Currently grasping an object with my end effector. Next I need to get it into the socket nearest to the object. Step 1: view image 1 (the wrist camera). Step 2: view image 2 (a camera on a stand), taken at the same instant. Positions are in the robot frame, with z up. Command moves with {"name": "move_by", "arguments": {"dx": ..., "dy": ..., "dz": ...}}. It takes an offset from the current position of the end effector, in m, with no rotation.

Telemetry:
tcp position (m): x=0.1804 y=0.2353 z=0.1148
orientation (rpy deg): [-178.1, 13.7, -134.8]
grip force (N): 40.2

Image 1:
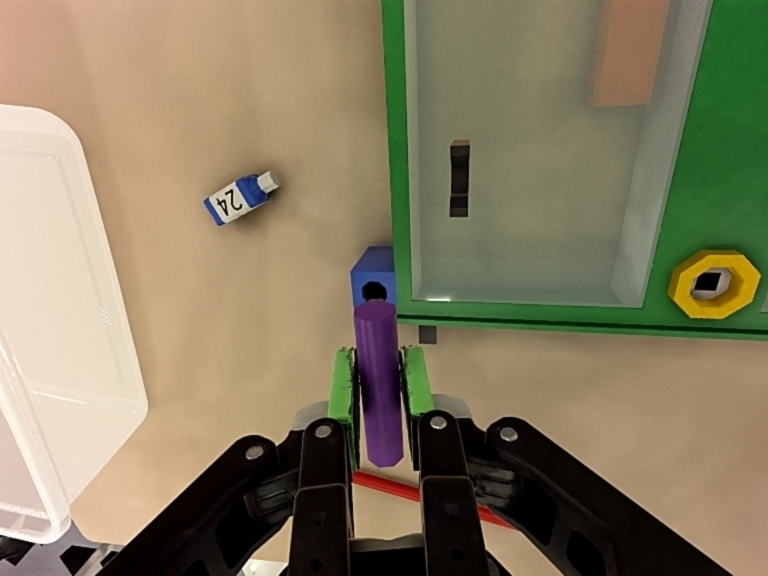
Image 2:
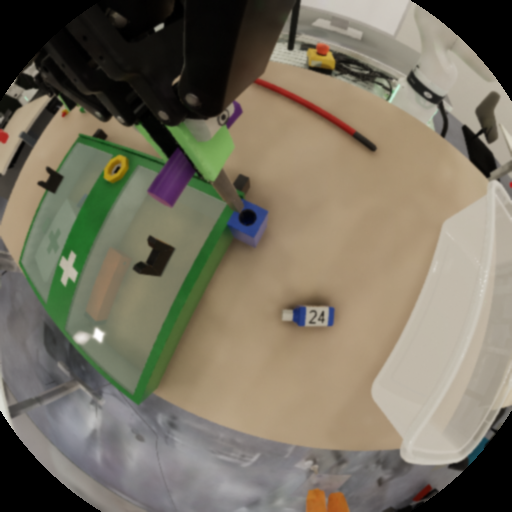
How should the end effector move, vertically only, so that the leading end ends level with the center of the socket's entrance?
{"name": "move_by", "arguments": {"dx": 0.0000, "dy": 0.0000, "dz": -0.0183}}
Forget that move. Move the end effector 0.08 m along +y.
{"name": "move_by", "arguments": {"dx": 0.0000, "dy": 0.0800, "dz": 0.0000}}
